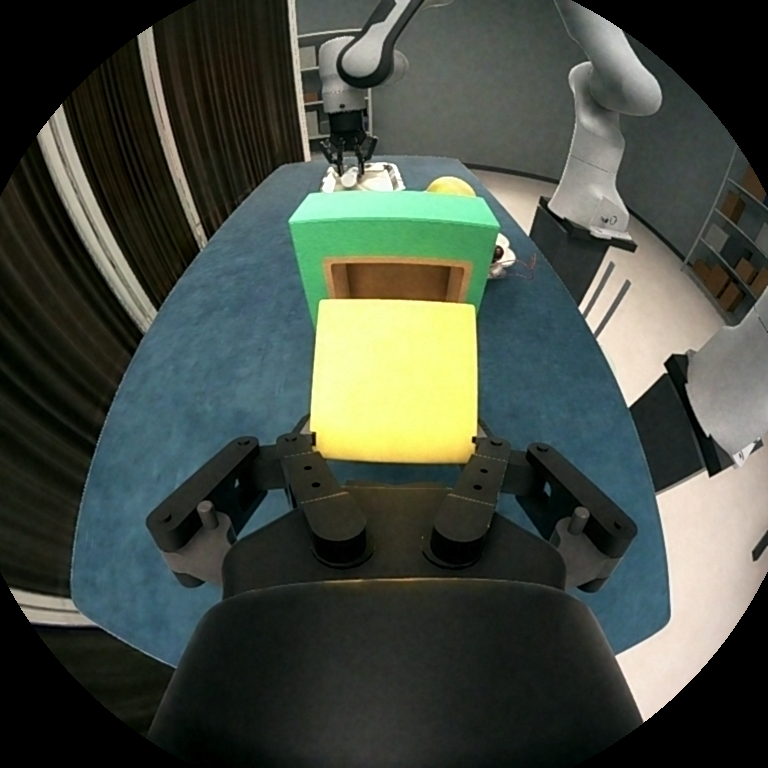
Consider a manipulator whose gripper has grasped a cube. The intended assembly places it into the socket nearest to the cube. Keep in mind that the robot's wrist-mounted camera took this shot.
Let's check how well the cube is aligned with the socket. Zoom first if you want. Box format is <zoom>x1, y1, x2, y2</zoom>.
<zoom>220, 200, 560, 540</zoom>
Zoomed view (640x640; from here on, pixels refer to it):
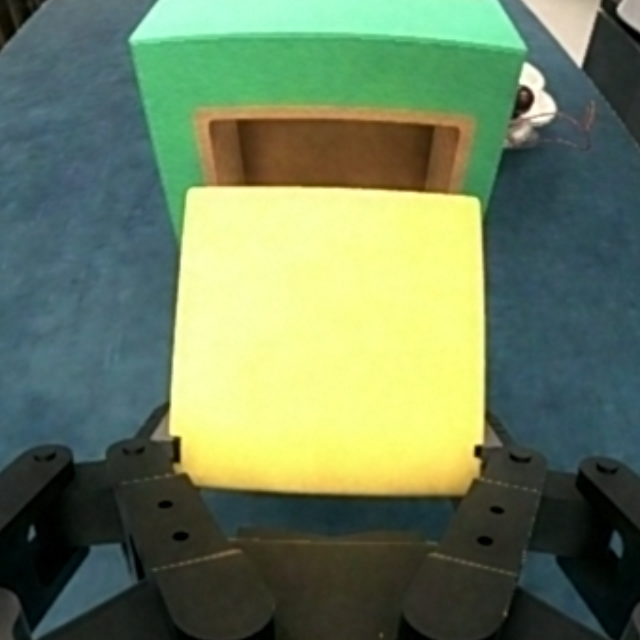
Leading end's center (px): (330, 238)
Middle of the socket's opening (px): (332, 214)
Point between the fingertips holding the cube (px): (325, 423)
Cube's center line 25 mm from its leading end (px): (327, 322)
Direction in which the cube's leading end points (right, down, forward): [0.03, -0.99, 0.16]
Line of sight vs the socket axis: 42°
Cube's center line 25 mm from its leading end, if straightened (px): (327, 305)
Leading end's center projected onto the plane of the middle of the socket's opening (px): (331, 203)

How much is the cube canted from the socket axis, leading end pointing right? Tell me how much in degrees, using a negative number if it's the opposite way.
-1

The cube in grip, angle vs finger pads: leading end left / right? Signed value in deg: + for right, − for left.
0

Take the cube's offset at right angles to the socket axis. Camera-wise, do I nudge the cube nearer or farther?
farther

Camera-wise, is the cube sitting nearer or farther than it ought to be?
nearer

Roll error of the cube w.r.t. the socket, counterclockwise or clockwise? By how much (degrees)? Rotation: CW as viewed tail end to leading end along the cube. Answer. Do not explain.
1° clockwise

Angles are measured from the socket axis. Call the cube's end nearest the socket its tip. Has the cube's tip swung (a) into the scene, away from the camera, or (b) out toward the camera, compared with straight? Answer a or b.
b
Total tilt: 25°
